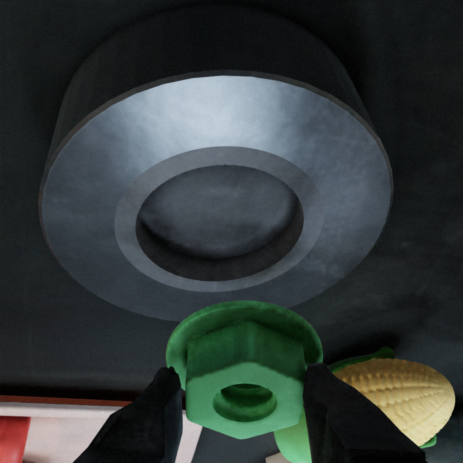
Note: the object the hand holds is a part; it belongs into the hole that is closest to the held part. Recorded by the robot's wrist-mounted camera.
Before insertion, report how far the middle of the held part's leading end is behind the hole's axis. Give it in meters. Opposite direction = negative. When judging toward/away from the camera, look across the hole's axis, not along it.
0.0173
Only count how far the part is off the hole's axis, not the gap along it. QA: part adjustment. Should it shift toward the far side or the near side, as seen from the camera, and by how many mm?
Near side, 17.3 mm
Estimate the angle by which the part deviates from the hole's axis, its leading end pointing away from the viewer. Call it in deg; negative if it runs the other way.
11
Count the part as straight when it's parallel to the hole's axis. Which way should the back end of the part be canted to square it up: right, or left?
It should be canted right.
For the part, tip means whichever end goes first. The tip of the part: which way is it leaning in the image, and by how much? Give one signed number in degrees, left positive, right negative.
-5°
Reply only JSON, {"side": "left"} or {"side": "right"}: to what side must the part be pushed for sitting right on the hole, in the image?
{"side": "left"}
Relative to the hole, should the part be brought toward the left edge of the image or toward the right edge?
It should be brought toward the left edge.
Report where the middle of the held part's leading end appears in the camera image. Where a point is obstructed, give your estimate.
(244, 354)
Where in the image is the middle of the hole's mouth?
(220, 230)
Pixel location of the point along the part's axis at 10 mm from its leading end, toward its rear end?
(244, 393)
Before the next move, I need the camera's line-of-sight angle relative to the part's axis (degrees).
51
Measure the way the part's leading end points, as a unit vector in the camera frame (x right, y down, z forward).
[0.01, -0.60, 0.80]
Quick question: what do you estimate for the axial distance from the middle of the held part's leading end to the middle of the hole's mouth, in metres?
0.0221
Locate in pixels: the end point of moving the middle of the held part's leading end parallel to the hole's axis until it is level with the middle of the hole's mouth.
(234, 275)
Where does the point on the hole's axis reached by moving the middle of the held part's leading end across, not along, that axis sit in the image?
(228, 312)
